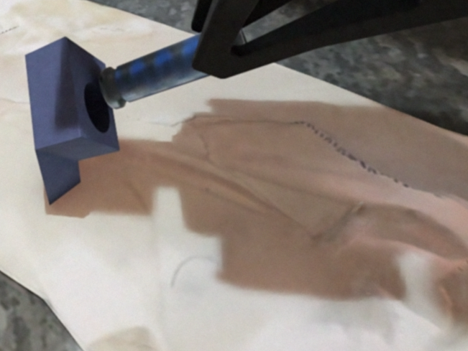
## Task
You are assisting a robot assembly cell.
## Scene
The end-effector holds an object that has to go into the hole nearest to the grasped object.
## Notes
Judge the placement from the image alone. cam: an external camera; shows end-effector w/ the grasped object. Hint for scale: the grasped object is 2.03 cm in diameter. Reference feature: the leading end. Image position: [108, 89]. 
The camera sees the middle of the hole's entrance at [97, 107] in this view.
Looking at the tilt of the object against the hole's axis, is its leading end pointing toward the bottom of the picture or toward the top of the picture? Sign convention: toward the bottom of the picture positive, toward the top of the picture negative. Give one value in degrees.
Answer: 1
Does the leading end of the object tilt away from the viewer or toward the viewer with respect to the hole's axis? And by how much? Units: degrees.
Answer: 0°
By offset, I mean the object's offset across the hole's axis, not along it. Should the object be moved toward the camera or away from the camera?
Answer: toward the camera
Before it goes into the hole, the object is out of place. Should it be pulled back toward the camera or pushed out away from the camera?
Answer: Pulled back
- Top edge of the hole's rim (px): [89, 82]
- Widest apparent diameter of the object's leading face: 43 px
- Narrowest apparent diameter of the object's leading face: 16 px
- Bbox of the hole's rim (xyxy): [84, 82, 109, 133]
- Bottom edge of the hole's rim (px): [105, 132]
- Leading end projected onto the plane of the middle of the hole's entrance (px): [103, 91]
